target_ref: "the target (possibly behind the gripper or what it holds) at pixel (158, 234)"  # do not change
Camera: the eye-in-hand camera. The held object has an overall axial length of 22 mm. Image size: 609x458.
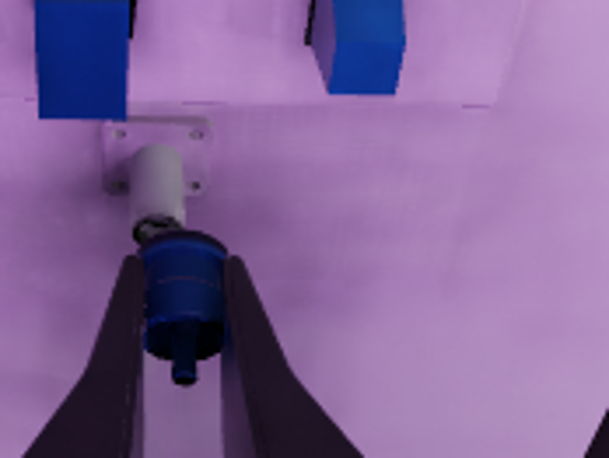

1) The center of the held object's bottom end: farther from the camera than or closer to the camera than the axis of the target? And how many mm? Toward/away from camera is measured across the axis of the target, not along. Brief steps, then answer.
Leading end at [182, 256], target at [158, 234]
Gap along the axis ≈ 8.4 mm
Pushed straight on, it lands at [180, 213]
Its miss has a component of 20.7 px closer to the camera
Scale that way ≈ 4.07 px/mm
Offset = 20.7 / 4.07 = 5.1 mm
=> Closer, 5.1 mm
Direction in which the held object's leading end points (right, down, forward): [-0.13, -0.66, 0.74]
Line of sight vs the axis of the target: 52°
